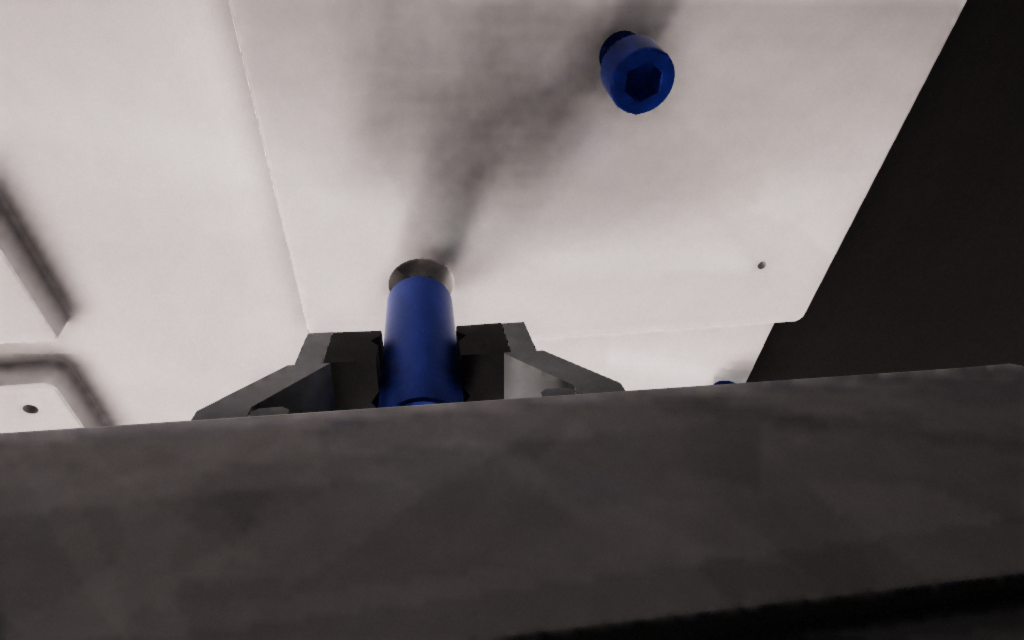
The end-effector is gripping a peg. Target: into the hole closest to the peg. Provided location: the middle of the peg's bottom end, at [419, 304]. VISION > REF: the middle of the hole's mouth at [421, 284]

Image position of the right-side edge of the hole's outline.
[454, 283]
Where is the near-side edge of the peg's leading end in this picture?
[418, 275]
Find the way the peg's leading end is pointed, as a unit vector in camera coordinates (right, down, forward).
[-0.14, -0.50, 0.85]
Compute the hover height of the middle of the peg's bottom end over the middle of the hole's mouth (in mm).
9.5
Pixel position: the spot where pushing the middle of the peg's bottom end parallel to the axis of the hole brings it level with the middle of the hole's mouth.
[418, 280]
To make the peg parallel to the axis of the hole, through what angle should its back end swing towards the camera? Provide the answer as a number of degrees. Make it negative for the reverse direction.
-13
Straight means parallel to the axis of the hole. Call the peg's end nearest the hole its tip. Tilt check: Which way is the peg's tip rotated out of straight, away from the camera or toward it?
The tip is rotated 13° away from the camera.
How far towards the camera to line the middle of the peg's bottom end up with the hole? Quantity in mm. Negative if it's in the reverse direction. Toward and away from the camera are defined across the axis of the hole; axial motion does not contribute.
-1.6
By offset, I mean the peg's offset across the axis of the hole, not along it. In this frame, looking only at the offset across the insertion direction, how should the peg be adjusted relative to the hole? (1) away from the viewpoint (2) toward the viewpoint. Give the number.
1
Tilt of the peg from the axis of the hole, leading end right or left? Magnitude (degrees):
1° right
